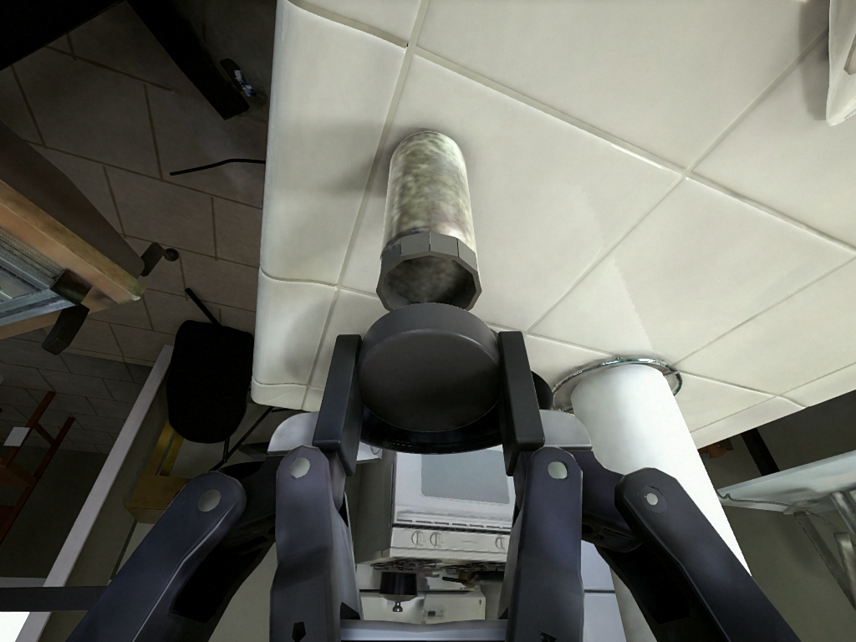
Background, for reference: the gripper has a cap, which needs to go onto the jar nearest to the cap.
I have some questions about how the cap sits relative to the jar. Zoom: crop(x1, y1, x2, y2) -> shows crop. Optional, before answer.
crop(330, 220, 550, 440)
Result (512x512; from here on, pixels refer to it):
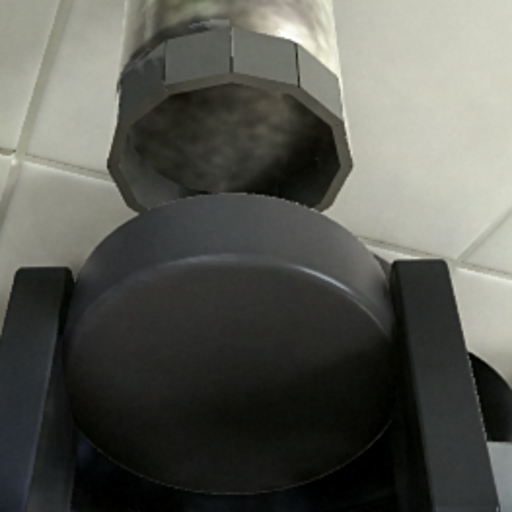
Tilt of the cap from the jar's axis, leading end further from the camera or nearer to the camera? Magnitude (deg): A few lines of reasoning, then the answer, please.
If it were straight, the cap would be seen about 57° from end-on
It's seen about 44° from end-on
Its back end leans 57 - 44 = 13° nearer to the camera, so its leading end points further from the camera
Final answer: further, 13°
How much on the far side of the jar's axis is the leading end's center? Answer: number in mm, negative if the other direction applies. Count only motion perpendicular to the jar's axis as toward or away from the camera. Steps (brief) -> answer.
Leading end at (231, 322), jar at (229, 167)
Gap along the axis ≈ 29.4 mm
Pushed straight on, it lands at (230, 168)
Its miss has a component of 0.5 px further from the camera
Scale that way ≈ 4.2 px/mm
Offset = 0.5 / 4.2 = 0.1 mm
Final answer: 0.1
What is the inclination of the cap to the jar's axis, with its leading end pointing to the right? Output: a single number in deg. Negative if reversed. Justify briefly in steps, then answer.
Leading end at (231, 322)
10 mm back along its center line: (231, 375)
If it were straight, that would be at (232, 385)
The difference has a component of 0.5 px to the left
At about 7.51 px/mm, that's 0.5 / 7.51 = 0.1 mm
Its back end leans asin(0.1 / 10) = 1° that way, so its leading end points to the right
Final answer: 1
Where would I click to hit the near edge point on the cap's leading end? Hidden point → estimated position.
(230, 191)
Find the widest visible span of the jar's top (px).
244 px
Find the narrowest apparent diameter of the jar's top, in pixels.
168 px
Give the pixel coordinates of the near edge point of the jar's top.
(229, 73)
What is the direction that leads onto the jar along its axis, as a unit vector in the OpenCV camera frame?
[0.00, -0.79, 0.62]
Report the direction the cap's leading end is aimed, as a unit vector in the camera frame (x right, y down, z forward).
[0.00, -0.62, 0.78]
